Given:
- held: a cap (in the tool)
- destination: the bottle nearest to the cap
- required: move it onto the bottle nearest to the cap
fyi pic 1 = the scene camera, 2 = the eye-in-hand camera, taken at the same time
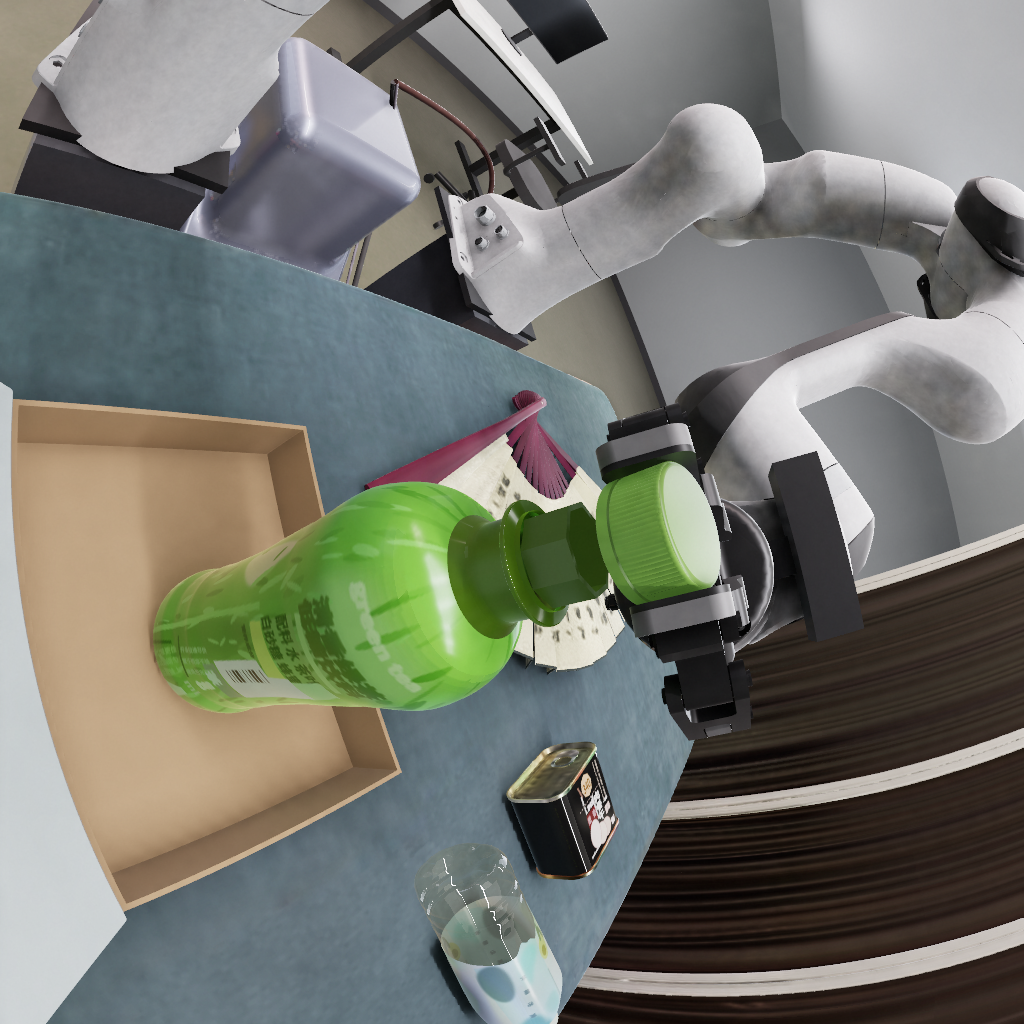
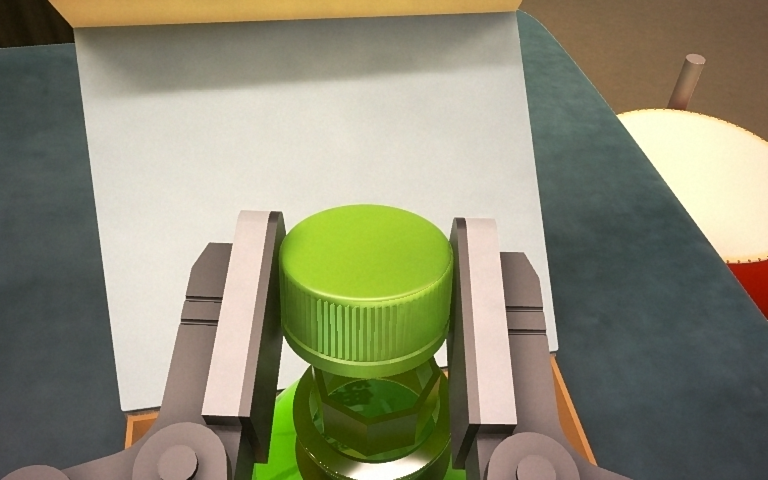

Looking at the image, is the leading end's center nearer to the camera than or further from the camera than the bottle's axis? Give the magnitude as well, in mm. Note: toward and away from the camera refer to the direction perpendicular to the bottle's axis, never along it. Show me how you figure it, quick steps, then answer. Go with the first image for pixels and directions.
The first image: leading end at (633,543), bottle at (589,548)
The second image: leading end at (365,318), bottle at (375,366)
Let g be the gap along the axis, d the offset away from the first image's camera, and s the offset downward in the first image
s ≈ 1.7 mm
In the first image it looks 10.4 mm out along the axis: 0.93 g + 0.37 d = 10.4
In the second image it looks 8.6 mm out along the axis: 0.55 g - 0.82 d - 0.16 s = 8.6
Solving: g = 12.2 mm, d = -2.6 mm
Answer: 2.6 mm nearer

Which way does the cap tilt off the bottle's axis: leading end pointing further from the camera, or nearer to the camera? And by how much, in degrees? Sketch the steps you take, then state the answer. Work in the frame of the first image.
If it were straight, the cap would be seen about 73° from end-on
It's seen about 61° from end-on
Its tail end leans 73 - 61 = 12° nearer to the camera, so its leading end points further from the camera
Answer: 12° further

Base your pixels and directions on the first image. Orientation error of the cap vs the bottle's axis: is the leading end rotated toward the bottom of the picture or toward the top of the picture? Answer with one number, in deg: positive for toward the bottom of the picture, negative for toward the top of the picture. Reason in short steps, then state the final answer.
Leading end at (633,543)
10 mm back along its center line: (671,530)
If it were straight, that would be at (674,531)
The difference has a component of 1.5 px toward the top of the picture
At about 4.47 px/mm, that's 1.5 / 4.47 = 0.3 mm
Its tail end leans asin(0.3 / 10) = 2° that way, so its leading end points toward the bottom of the picture
Answer: +2
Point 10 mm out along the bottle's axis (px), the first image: (626,537)
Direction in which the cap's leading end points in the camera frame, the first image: [-0.70, 0.30, 0.64]
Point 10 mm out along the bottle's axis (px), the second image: (376,336)
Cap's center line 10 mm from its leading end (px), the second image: (366,274)
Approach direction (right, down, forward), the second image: [-0.03, 0.69, 0.72]
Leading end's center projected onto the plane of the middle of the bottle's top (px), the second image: (365,356)
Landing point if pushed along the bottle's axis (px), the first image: (587,556)
